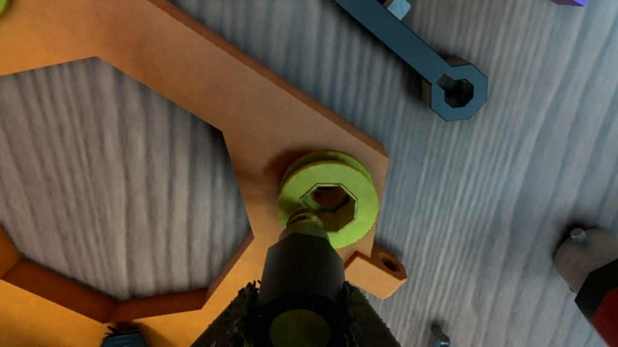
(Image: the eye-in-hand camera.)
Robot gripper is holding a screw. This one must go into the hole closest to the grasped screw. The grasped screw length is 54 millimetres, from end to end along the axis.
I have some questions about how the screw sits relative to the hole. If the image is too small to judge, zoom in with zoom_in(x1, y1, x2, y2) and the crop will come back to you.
zoom_in(190, 157, 380, 347)
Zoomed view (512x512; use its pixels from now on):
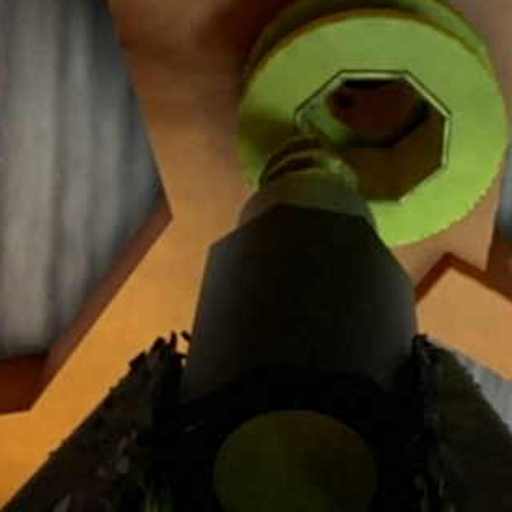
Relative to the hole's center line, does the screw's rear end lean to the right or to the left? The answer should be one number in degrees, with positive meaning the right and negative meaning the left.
0
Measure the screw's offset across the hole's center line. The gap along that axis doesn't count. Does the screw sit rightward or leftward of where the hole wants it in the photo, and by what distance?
Leftward, 7.9 mm
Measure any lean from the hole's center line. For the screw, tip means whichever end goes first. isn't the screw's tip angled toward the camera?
no
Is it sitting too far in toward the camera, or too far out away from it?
Too far out away from it
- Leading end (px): (309, 174)
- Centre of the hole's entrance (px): (371, 140)
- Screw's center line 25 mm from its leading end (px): (304, 282)
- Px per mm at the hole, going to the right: 8.0
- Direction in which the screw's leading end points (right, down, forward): [0.01, -0.33, 0.94]
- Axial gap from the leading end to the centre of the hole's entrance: 2.2 mm
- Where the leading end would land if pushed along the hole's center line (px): (309, 164)
